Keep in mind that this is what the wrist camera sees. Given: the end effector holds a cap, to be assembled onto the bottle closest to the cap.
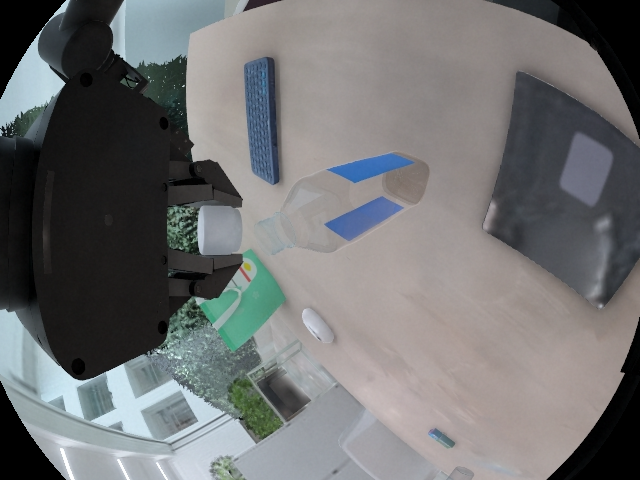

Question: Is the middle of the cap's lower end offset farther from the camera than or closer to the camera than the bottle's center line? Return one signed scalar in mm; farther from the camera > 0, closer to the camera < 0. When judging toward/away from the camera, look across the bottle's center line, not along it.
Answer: -2.9
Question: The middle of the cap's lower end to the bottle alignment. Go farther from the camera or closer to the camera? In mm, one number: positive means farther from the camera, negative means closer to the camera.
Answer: 2.9
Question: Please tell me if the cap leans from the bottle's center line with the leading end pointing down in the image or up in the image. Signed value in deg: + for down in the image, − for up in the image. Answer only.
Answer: 22
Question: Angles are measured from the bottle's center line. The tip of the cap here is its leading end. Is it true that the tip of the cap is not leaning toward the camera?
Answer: Yes
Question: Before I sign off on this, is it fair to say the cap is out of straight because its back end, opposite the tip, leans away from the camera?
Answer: No
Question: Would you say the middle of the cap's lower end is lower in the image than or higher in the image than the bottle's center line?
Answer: Higher
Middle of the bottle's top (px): (265, 238)
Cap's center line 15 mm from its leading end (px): (214, 230)
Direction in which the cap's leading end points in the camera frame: [0.80, -0.01, 0.60]
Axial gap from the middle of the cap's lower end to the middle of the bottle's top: 18.3 mm
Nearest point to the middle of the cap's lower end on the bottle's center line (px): (242, 249)
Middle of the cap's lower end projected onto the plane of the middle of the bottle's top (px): (258, 220)
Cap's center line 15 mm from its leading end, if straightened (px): (216, 239)
